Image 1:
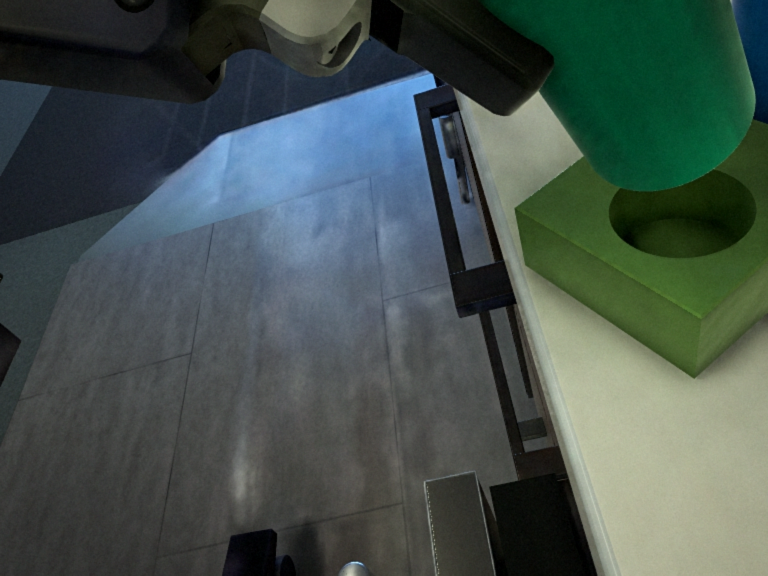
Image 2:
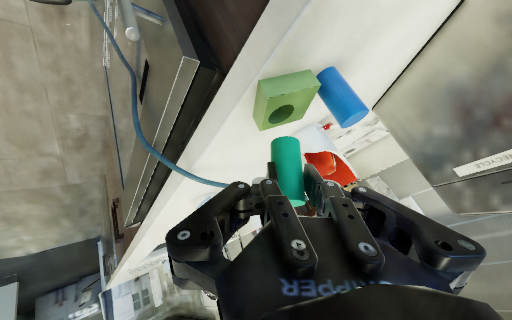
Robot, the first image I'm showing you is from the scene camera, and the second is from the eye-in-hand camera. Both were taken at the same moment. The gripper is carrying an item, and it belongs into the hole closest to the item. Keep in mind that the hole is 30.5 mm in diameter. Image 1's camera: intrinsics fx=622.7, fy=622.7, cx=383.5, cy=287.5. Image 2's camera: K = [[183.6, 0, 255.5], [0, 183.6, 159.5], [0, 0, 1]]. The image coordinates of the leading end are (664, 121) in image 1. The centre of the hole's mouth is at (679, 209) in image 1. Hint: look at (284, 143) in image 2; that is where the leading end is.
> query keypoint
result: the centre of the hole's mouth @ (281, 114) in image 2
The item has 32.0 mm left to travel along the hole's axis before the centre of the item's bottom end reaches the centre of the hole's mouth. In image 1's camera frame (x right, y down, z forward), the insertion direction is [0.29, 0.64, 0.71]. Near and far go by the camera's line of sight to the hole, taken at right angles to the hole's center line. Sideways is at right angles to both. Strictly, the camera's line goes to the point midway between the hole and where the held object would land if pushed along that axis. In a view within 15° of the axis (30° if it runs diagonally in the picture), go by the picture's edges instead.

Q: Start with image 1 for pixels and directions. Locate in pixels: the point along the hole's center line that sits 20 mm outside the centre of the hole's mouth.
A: (684, 138)
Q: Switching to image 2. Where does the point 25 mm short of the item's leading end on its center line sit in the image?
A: (286, 166)
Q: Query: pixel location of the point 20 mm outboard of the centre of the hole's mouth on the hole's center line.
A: (289, 129)
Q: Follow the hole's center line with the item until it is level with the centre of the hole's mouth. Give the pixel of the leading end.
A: (271, 119)
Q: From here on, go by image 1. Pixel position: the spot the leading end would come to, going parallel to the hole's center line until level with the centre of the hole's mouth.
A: (659, 241)
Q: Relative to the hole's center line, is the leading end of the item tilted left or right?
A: Right
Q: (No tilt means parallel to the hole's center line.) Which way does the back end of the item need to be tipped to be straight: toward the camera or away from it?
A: The back end needs to be tipped away from the camera.
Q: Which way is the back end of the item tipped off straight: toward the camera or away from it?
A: The back end is tipped toward the camera.
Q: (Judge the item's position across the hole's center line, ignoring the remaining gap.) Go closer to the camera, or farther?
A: Farther.
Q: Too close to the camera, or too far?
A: Too close.
